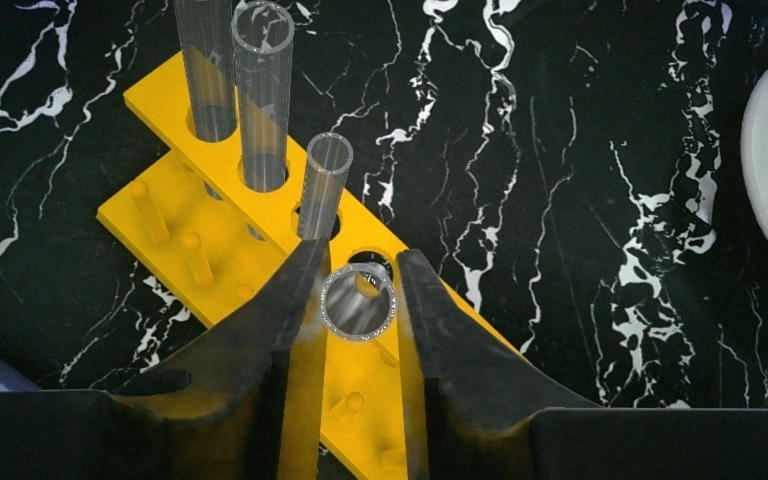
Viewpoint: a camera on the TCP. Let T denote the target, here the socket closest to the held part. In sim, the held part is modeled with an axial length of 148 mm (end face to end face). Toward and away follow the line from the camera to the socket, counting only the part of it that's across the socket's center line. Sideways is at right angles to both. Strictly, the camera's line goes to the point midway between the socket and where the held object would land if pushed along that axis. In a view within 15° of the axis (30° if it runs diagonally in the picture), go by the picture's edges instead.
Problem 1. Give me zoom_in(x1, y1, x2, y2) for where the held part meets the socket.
zoom_in(290, 170, 470, 350)
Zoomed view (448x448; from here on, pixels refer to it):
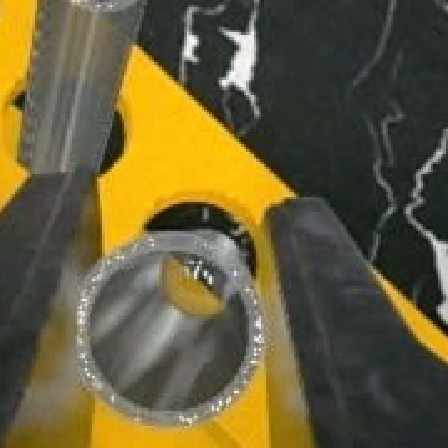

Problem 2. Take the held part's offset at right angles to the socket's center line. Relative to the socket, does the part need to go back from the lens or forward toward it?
Back from the lens, 5 mm.

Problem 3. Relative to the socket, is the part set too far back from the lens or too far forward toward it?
Too far forward toward the lens, 5 mm.

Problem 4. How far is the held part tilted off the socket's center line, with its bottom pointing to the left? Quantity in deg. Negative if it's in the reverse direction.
0

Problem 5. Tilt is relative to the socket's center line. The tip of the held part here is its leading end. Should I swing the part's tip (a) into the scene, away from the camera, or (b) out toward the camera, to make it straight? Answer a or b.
b

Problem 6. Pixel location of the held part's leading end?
[202, 274]

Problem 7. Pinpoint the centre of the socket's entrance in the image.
[201, 250]

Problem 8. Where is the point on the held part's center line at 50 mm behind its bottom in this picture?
[195, 285]

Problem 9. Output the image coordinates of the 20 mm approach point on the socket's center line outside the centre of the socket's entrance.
[219, 216]

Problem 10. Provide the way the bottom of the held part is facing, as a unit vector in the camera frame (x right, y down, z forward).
[0.00, 0.03, 1.00]

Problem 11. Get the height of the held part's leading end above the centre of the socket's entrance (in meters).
0.003 m

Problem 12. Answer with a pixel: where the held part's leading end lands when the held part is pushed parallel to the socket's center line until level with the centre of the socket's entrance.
[199, 280]

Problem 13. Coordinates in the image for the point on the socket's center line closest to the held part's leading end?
[204, 244]

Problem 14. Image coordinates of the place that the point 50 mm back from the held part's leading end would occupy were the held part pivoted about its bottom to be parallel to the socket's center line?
[253, 182]
